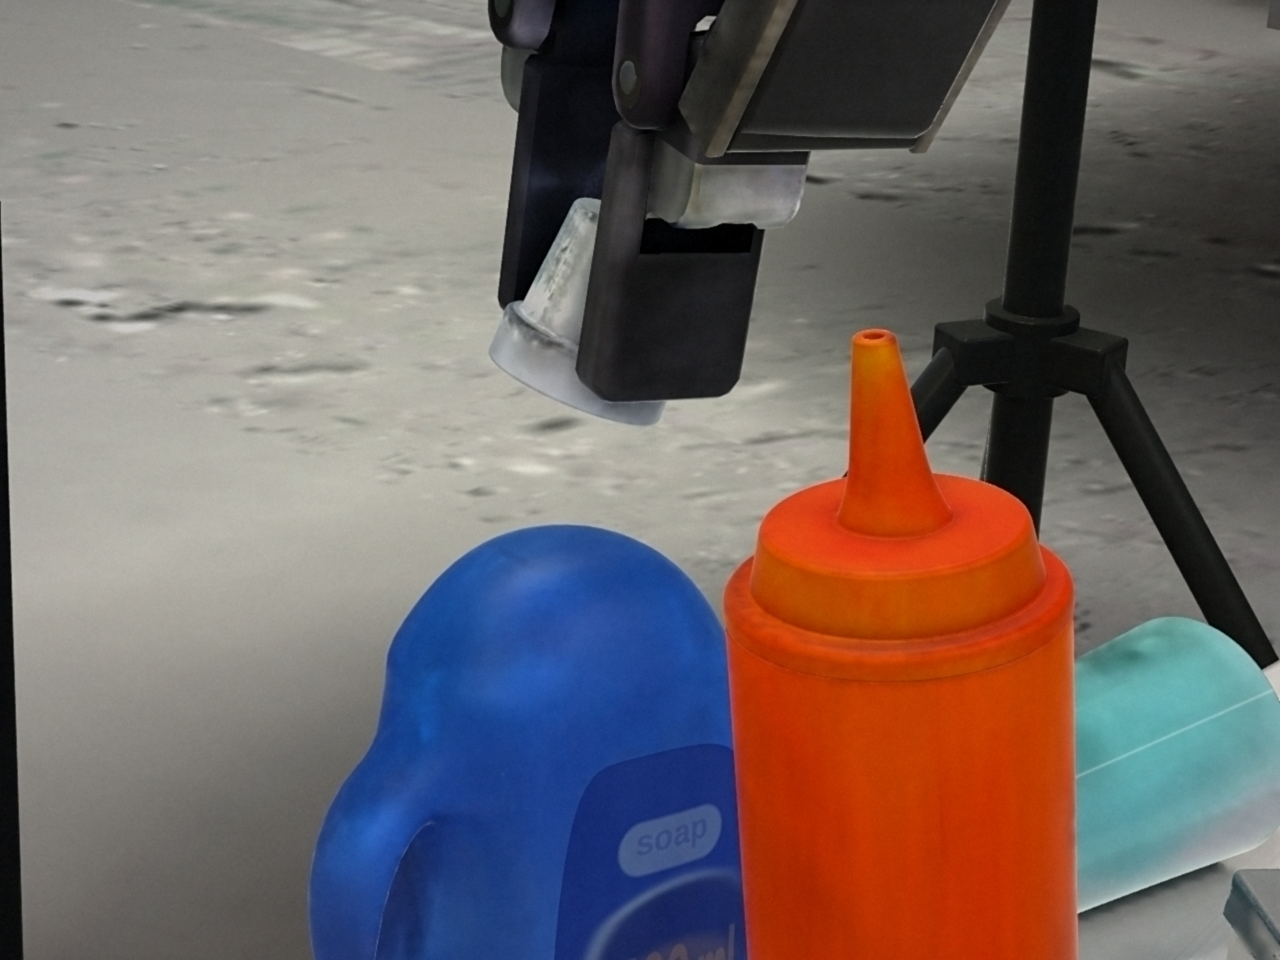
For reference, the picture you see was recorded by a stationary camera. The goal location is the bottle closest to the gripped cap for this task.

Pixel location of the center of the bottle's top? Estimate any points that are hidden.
(554, 539)
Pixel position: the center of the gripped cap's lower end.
(573, 386)
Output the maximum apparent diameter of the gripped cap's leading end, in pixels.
185 px
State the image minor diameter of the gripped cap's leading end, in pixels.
40 px
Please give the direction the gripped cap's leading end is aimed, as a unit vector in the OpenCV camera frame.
[-0.38, 0.89, 0.24]
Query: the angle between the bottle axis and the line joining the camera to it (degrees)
68°
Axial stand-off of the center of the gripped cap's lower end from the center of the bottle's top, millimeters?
24 mm
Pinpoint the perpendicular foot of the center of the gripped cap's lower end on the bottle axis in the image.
(562, 377)
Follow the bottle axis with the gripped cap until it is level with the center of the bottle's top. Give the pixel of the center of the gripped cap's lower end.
(565, 549)
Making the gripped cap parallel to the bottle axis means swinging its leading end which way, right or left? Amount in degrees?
right, 19°
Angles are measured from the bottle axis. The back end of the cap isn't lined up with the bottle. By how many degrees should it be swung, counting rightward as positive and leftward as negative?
-19°
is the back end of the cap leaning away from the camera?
yes
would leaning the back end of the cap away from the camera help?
no
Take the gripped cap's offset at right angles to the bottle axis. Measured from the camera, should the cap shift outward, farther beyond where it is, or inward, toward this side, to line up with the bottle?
Outward
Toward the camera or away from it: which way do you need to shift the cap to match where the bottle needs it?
Away
